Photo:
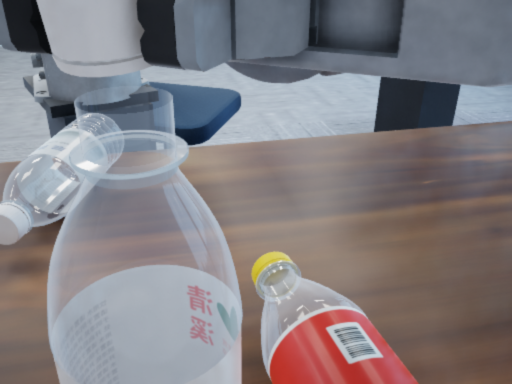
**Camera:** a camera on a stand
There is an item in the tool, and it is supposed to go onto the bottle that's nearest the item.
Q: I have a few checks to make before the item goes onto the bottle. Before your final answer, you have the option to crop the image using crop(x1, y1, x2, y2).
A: crop(0, 0, 310, 310)
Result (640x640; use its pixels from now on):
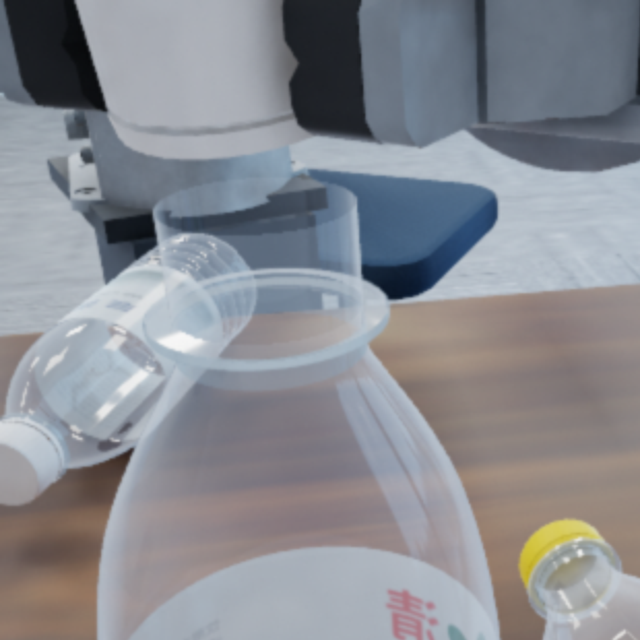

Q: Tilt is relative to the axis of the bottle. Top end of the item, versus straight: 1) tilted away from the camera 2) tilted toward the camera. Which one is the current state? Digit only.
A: 2

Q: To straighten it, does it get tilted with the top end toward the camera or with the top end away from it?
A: Top away

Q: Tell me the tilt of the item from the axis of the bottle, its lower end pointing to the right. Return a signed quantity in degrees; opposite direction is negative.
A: 7.0

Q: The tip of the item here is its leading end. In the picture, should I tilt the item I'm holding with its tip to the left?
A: Yes

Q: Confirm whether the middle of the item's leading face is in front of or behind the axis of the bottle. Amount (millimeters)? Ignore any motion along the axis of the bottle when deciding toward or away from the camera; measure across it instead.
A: 0.2 mm behind

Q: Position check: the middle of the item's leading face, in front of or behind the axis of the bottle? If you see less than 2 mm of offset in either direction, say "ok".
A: ok

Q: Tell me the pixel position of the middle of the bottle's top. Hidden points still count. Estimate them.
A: (269, 305)

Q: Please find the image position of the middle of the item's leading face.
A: (242, 109)

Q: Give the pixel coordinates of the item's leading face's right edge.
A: (364, 89)

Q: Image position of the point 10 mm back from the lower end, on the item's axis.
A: (223, 29)

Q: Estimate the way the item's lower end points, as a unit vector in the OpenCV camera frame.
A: [0.07, 0.80, 0.60]

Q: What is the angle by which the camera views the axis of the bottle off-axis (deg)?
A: 68.2

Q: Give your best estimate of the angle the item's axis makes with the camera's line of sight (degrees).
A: 71.0

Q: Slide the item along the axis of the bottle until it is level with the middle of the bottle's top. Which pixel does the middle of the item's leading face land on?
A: (265, 305)

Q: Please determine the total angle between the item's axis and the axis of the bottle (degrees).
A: 10.4
